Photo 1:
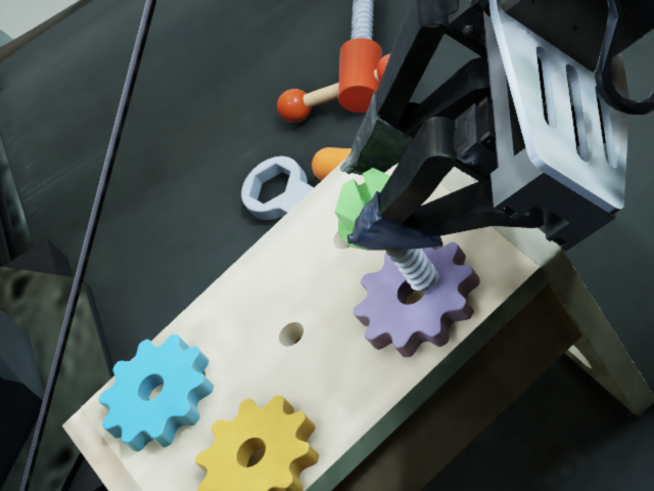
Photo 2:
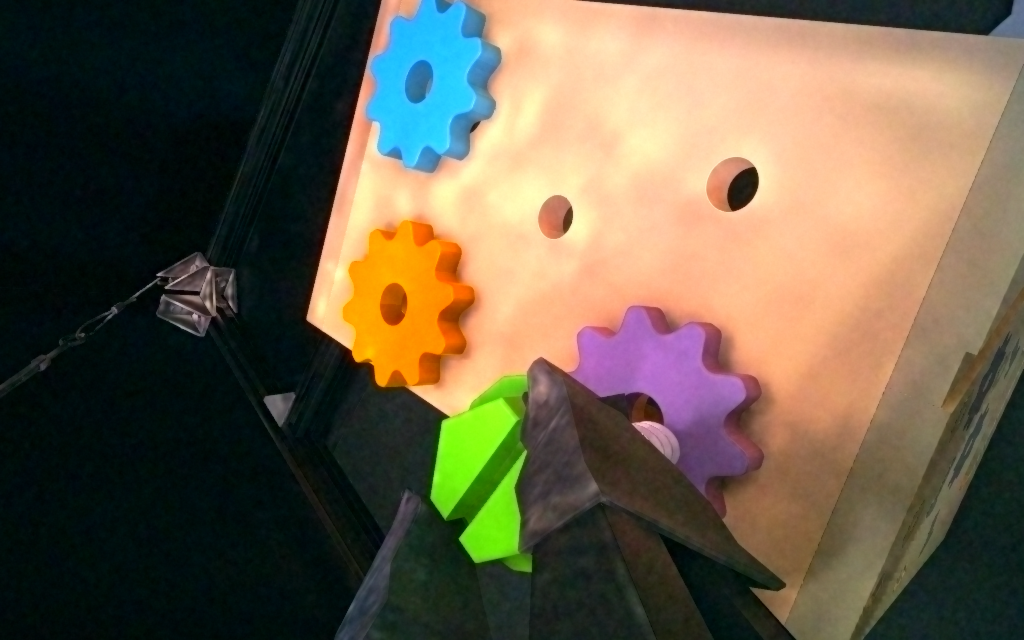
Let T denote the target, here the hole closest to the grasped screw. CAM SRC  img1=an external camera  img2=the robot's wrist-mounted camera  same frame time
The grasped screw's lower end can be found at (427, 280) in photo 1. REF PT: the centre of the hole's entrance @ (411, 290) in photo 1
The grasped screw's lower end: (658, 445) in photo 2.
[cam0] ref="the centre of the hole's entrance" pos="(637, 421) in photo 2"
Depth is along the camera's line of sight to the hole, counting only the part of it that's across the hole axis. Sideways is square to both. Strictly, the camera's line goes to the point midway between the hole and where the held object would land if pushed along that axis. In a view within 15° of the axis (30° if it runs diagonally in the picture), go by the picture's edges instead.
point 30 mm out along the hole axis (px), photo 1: (379, 251)
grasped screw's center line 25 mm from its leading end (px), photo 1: (402, 245)
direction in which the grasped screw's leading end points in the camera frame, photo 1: [0.44, 0.58, 0.68]
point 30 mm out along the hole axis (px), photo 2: (559, 432)
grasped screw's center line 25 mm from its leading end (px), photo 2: (601, 458)
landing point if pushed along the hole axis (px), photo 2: (660, 445)
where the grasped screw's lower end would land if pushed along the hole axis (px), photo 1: (428, 281)
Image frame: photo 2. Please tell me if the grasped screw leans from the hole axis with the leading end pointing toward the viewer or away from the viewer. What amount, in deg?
3° away
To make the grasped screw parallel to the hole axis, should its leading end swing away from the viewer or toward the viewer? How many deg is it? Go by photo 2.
3° toward
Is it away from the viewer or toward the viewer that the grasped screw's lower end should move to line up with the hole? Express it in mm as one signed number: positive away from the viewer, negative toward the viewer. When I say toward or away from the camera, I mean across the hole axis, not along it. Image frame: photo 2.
+5
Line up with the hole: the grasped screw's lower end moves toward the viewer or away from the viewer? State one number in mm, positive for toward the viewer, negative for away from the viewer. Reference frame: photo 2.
-5
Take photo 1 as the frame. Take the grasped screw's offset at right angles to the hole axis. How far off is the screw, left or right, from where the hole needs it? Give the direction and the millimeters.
8 mm right
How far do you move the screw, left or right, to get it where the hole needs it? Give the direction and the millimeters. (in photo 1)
8 mm left
